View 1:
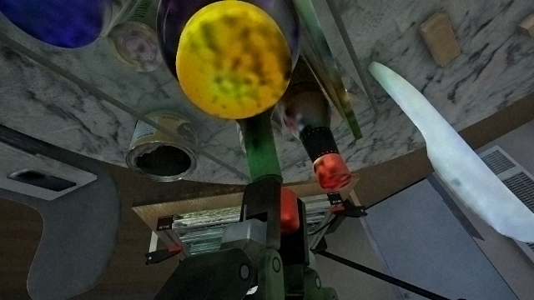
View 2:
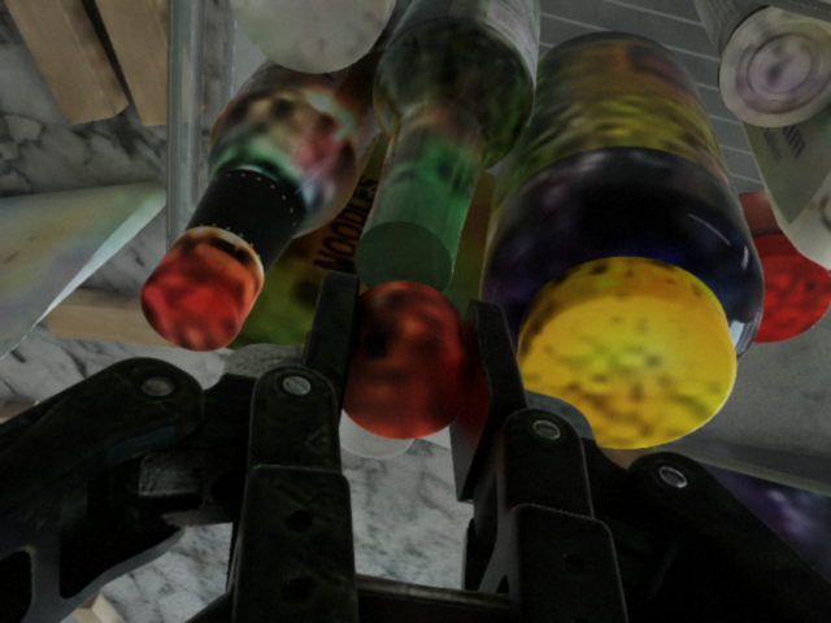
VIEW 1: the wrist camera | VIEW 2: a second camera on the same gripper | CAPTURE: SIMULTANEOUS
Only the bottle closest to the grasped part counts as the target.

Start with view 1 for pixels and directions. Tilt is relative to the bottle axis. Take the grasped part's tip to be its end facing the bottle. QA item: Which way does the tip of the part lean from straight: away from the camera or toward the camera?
The tip leans 3° away from the camera.
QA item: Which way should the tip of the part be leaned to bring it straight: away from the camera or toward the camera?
The tip should be leaned 3° toward the camera.
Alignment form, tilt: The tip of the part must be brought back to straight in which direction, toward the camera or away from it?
The tip must be brought back 3° toward the camera.
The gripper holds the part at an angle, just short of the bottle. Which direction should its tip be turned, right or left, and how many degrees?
Left, 9 degrees
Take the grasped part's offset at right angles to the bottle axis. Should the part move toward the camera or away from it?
away
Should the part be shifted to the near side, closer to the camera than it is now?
No
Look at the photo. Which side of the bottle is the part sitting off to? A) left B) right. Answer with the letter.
B
